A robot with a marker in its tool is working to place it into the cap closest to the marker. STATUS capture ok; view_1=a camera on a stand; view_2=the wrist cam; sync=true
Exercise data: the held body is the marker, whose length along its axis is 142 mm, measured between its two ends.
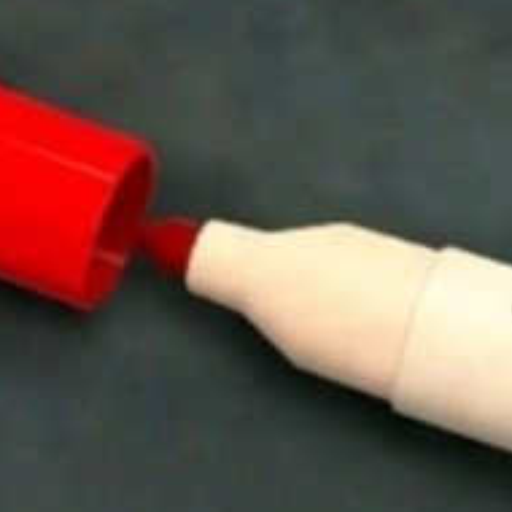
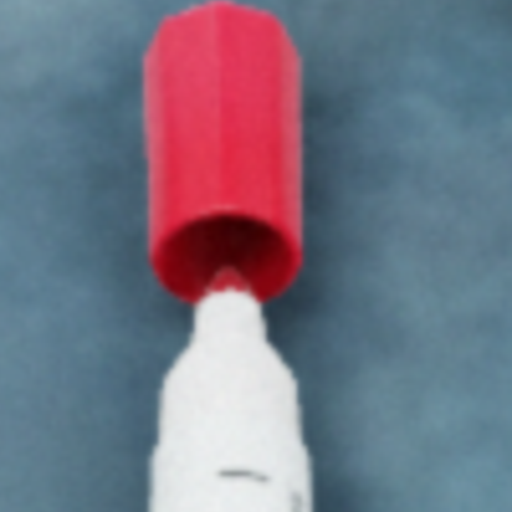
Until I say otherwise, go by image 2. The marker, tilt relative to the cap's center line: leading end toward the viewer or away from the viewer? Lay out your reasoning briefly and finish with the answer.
Leading end at (228, 273)
20 mm back along its center line: (229, 415)
If it were straight, that would be at (232, 425)
The difference has a component of 10.0 px toward the viewer
At about 6.58 px/mm, that's 10.0 / 6.58 = 1.5 mm
Its back end leans asin(1.5 / 20) = 4° that way, so its leading end points away from the viewer
Answer: away
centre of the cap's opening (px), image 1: (119, 228)
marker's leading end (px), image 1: (138, 234)
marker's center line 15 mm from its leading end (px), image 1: (298, 287)
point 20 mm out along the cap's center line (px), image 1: (332, 309)
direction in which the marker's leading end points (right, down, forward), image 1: [-0.93, -0.29, 0.23]
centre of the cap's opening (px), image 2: (226, 261)
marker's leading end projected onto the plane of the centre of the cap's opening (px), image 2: (227, 260)
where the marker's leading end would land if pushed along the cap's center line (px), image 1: (120, 227)
